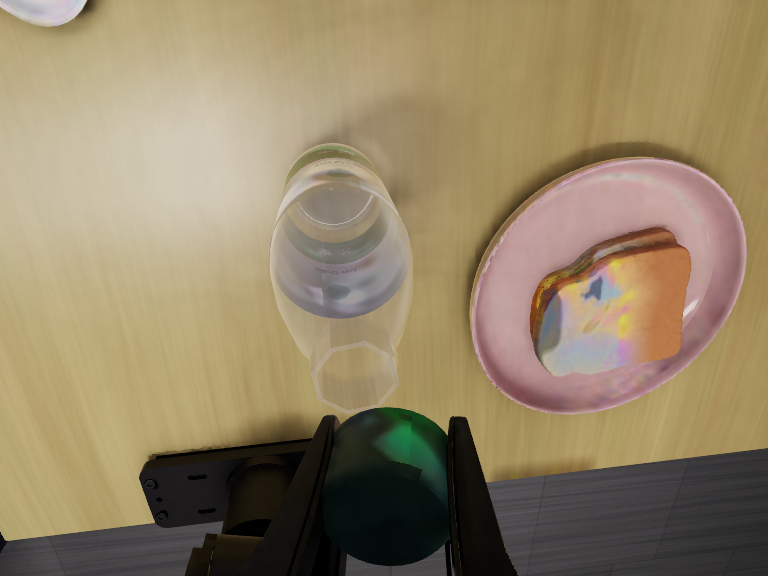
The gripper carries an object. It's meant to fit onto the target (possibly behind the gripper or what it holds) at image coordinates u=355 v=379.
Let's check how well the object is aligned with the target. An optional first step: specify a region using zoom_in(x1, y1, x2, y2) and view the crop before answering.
zoom_in(220, 276, 520, 576)
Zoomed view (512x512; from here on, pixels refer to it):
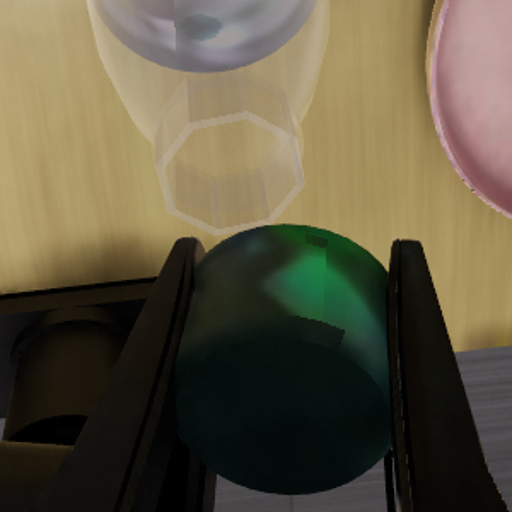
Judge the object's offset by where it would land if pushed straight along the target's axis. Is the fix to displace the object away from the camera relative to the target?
No
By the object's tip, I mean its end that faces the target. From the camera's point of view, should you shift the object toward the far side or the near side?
The near side
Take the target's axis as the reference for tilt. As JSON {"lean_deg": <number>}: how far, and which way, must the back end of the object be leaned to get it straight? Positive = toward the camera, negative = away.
{"lean_deg": -4}
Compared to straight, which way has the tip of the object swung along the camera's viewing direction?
Away from the camera
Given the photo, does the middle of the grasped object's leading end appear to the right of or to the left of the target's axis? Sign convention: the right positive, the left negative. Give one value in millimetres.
6
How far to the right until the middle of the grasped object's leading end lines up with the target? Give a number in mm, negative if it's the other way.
-6
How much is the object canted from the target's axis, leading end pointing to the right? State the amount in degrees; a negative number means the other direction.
11
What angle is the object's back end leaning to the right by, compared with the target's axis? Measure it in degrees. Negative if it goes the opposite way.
-11
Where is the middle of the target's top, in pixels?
(231, 175)
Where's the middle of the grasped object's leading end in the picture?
(291, 313)
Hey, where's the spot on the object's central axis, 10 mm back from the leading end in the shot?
(287, 367)
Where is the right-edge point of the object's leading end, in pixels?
(402, 309)
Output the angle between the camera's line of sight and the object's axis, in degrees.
43
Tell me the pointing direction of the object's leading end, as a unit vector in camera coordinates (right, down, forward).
[0.07, -0.39, 0.92]
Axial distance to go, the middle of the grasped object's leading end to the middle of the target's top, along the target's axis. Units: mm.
22 mm
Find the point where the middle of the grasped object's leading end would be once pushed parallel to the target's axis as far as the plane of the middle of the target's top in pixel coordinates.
(274, 217)
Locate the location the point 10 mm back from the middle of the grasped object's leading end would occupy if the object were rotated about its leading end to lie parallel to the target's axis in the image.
(301, 369)
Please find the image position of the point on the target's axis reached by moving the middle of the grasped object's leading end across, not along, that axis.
(242, 269)
